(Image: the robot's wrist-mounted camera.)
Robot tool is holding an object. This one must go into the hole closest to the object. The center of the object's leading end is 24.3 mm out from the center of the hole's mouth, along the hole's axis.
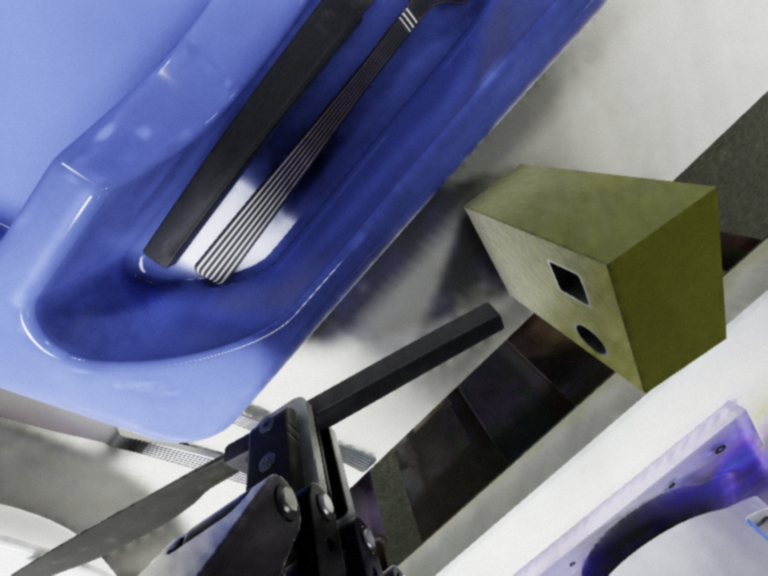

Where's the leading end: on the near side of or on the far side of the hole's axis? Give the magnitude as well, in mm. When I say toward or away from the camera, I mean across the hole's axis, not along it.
6.4 mm to the far side
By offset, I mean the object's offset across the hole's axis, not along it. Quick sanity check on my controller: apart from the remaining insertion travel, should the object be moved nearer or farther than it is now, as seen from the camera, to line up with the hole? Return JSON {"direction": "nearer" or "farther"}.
{"direction": "nearer"}
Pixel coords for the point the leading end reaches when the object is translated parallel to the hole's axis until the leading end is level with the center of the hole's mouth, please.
(551, 275)
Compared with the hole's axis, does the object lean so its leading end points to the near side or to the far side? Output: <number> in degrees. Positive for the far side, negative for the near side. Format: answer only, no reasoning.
2
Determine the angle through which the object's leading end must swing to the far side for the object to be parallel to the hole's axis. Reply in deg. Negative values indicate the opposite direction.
-2
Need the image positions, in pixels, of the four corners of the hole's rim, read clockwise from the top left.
(549, 261), (579, 276), (590, 306), (560, 289)
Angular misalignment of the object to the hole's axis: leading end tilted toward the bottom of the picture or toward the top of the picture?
down
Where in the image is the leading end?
(496, 314)
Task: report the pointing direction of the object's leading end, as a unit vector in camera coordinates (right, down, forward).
[0.87, -0.50, -0.04]
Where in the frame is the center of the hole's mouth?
(569, 283)
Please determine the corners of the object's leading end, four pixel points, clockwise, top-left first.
(487, 300), (500, 314), (505, 329), (493, 315)
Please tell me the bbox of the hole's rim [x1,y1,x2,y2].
[549, 261, 590, 306]
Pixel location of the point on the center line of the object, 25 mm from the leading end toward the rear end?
(436, 348)
